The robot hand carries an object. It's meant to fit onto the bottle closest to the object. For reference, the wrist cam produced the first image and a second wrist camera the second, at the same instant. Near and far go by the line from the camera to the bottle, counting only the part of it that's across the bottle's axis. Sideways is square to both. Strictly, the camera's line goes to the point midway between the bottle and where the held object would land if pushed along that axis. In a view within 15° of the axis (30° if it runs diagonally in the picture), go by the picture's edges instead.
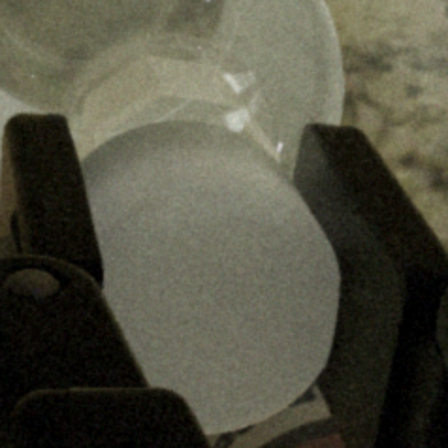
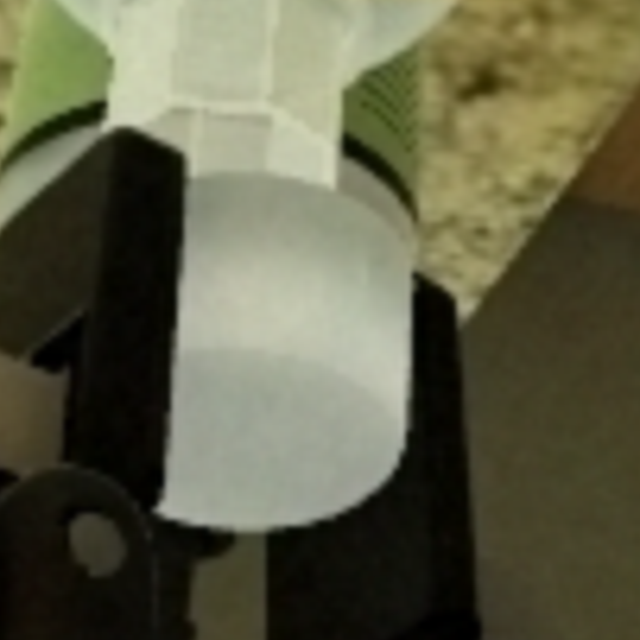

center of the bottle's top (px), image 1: [181, 178]
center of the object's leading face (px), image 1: [173, 241]
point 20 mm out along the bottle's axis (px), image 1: [207, 232]
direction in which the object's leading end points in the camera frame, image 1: [0.02, -0.30, 0.96]
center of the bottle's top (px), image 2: [221, 169]
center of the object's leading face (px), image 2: [254, 273]
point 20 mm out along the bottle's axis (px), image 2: [200, 350]
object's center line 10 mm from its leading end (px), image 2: [245, 364]
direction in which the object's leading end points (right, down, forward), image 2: [-0.02, -0.74, 0.68]
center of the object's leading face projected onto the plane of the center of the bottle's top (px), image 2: [264, 161]
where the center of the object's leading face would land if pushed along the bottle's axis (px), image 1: [159, 207]

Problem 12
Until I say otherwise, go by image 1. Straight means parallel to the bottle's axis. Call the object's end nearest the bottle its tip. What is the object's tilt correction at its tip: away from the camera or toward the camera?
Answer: The tip needs 5° away from the camera.

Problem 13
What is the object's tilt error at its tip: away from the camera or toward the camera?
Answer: The tip is off by 5° toward the camera.

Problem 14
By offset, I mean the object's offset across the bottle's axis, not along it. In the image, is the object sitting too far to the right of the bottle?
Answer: No

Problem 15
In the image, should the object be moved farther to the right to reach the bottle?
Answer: Yes

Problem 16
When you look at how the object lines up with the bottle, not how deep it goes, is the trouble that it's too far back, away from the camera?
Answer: Yes

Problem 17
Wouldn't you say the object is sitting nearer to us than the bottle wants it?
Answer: No
